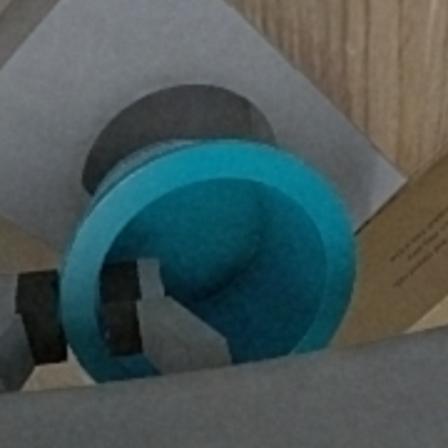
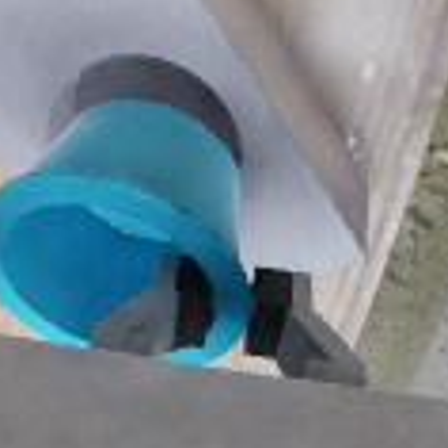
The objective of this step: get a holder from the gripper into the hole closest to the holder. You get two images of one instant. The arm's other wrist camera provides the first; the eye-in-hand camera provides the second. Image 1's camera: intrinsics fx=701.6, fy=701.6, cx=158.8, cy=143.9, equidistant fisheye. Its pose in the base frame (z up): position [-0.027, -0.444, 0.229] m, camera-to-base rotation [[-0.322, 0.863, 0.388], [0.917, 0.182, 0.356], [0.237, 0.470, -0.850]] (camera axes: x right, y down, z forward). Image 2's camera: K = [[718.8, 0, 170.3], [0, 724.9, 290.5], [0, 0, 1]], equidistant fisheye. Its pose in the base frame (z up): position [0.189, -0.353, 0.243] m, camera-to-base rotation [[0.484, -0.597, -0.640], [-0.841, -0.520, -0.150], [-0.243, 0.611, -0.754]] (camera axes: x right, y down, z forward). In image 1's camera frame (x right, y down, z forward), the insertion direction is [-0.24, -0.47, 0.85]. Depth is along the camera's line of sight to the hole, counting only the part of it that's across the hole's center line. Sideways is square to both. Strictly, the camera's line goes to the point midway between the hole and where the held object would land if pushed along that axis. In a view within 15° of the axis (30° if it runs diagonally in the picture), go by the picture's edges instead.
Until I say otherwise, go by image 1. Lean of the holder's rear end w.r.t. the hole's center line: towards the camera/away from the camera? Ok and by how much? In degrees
13° towards
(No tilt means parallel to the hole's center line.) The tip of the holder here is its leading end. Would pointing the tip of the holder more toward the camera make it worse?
No
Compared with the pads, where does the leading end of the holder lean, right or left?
left
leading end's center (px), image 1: [177, 227]
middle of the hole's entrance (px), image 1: [183, 178]
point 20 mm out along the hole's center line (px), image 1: [201, 213]
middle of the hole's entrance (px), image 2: [141, 150]
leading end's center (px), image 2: [148, 174]
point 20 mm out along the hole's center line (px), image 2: [122, 181]
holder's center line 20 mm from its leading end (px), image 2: [129, 224]
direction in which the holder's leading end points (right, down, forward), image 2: [0.25, -0.77, 0.59]
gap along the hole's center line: 20 mm
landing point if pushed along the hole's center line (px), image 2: [165, 144]
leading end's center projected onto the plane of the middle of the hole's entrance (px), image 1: [161, 193]
